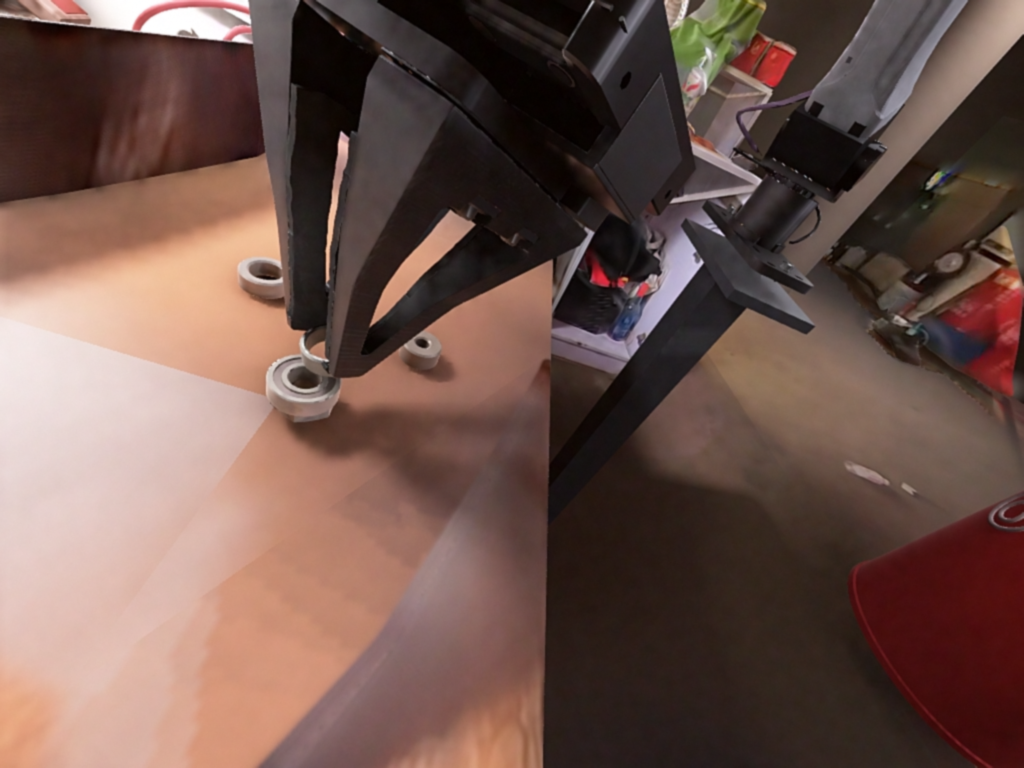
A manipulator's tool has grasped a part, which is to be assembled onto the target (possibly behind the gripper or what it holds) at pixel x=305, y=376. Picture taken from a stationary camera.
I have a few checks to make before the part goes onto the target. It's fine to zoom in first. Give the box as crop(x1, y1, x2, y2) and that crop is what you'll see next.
crop(240, 260, 430, 450)
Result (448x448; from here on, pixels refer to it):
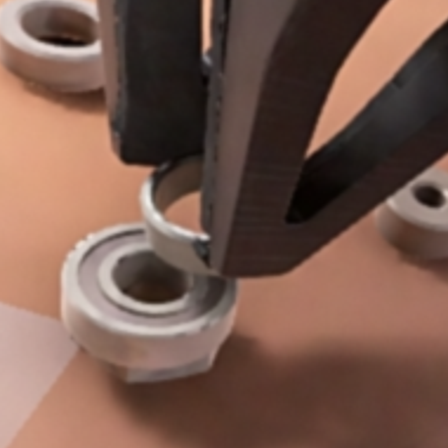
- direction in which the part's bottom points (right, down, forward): [-0.26, 0.63, 0.73]
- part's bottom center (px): (216, 229)
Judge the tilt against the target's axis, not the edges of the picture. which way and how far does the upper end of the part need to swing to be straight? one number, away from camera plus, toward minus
+5°
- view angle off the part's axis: 43°
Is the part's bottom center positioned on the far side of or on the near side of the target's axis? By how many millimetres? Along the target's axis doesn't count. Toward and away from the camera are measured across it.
far side, 4.5 mm
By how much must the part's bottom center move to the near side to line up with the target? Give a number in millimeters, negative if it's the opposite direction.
4.5
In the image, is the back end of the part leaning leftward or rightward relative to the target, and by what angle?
Leftward, 8°
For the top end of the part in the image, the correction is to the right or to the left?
right
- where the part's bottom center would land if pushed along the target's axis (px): (212, 258)
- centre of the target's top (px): (154, 275)
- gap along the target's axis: 5.7 mm
